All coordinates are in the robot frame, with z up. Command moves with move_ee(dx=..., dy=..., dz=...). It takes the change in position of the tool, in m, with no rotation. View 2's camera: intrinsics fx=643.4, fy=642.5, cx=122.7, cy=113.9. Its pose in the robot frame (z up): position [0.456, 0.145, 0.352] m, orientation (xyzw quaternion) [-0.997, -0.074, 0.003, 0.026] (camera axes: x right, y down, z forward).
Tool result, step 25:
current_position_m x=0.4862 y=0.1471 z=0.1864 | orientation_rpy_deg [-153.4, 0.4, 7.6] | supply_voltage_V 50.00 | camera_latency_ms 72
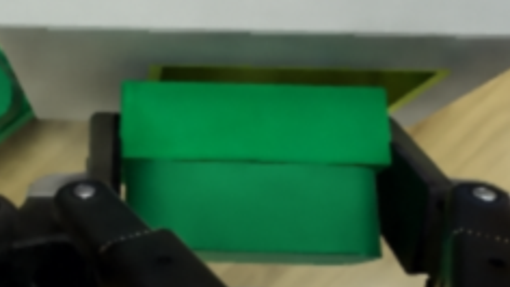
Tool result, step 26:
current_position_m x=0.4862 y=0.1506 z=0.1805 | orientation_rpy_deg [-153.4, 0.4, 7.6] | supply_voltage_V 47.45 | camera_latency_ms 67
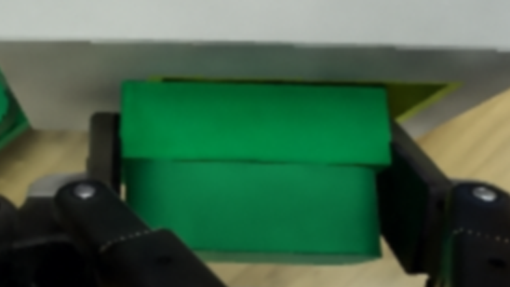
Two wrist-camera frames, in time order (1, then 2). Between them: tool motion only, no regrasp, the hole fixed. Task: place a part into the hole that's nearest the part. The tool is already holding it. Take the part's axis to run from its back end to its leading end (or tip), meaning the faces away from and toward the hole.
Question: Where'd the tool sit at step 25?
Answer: x=0.4862 y=0.1471 z=0.1864
